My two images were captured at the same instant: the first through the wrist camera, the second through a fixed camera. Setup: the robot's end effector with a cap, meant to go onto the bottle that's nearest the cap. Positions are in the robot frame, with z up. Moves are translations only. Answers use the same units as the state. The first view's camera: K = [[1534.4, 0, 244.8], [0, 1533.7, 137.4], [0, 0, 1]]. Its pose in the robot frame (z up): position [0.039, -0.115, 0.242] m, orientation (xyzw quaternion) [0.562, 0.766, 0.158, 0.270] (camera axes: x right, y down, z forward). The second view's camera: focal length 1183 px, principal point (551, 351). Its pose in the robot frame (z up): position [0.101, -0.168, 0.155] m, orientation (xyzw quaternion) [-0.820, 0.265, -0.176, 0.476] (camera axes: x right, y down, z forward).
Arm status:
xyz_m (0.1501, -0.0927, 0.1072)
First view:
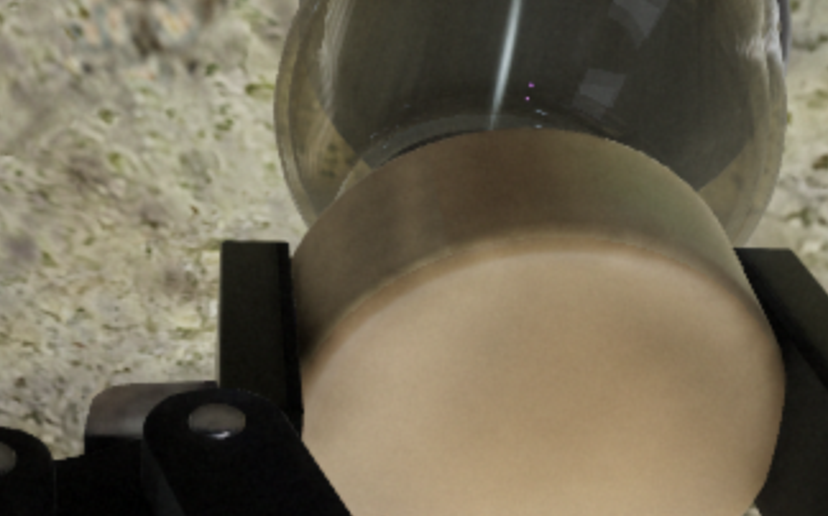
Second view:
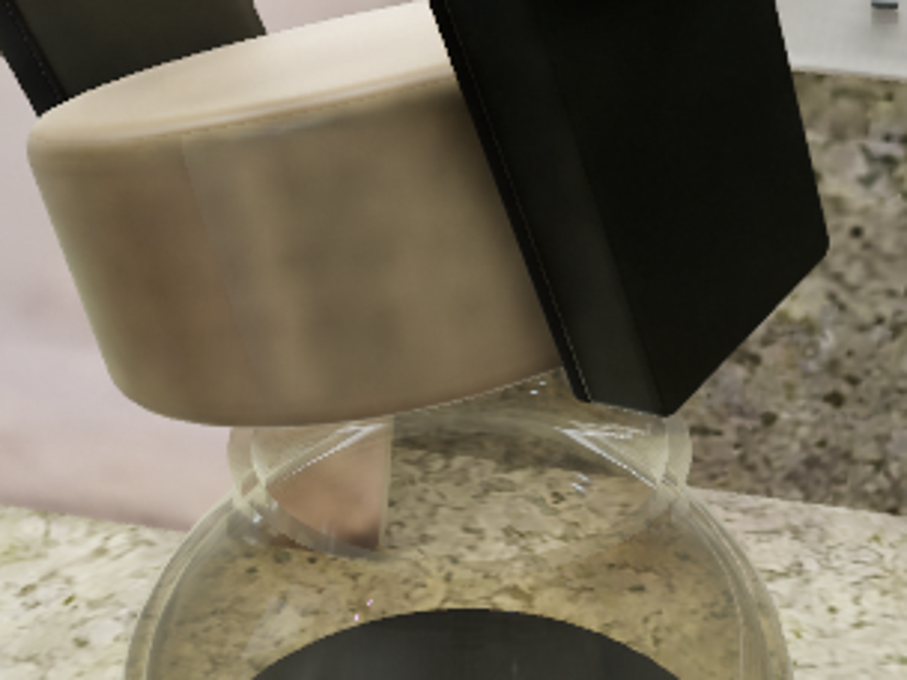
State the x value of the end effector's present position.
0.1501

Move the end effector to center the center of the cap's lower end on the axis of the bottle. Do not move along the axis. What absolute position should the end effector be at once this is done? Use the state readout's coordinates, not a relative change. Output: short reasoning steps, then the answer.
Now at (0.1501, -0.0927, 0.1072)
Move by (0.0036, -0.0009, 0.0000)
x: 0.1501 + 0.0036 = 0.1537
y: -0.0927 - 0.0009 = -0.0936
z: 0.1072 + 0.0000 = 0.1072
Answer: (0.1537, -0.0936, 0.1072)
